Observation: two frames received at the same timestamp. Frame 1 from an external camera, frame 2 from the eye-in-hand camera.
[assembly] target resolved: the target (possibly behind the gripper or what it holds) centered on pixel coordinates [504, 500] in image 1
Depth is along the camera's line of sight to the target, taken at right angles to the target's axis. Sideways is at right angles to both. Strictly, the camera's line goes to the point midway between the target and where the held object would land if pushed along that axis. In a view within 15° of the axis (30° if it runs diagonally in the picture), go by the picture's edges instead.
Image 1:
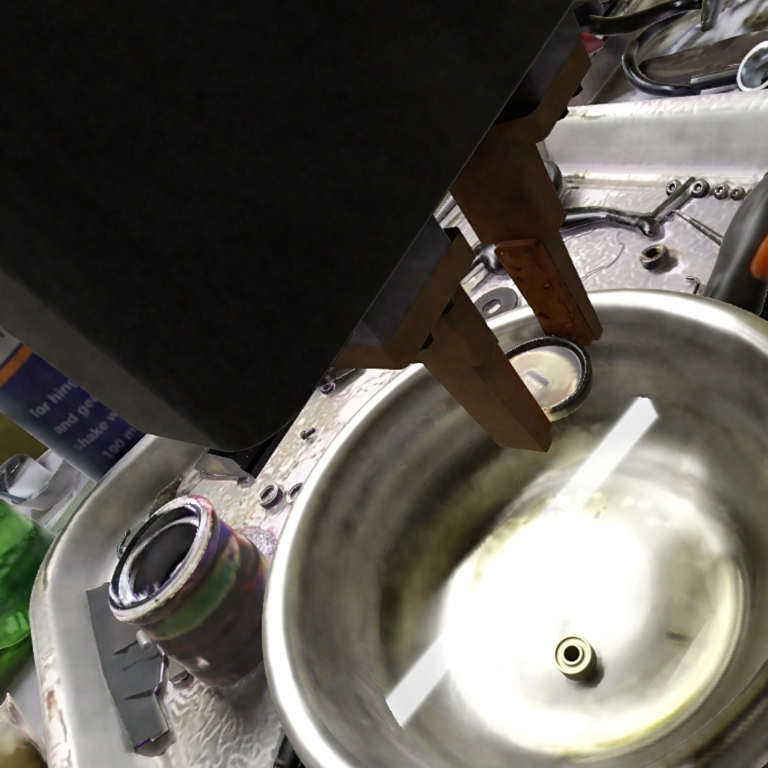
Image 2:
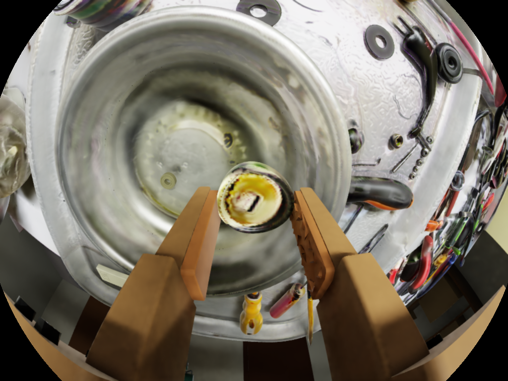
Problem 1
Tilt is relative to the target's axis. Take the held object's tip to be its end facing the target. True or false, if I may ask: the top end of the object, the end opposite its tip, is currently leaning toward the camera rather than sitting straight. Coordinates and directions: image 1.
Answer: True
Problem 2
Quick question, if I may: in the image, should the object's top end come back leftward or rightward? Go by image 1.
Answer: It should come back 4.0° leftward.
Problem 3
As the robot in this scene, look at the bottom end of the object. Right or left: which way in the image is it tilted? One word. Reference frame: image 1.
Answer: left
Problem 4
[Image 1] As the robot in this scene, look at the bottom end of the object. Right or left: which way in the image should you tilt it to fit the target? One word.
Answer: right
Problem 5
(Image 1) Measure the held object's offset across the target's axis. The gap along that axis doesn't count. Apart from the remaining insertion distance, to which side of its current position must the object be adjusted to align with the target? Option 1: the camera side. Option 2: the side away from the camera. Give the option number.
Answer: 1
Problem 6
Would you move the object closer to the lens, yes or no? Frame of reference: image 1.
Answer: Yes
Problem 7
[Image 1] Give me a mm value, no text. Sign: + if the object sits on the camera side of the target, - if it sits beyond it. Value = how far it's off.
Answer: -23
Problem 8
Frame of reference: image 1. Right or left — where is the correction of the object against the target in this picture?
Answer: Left
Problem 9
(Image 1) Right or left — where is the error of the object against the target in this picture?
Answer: Right
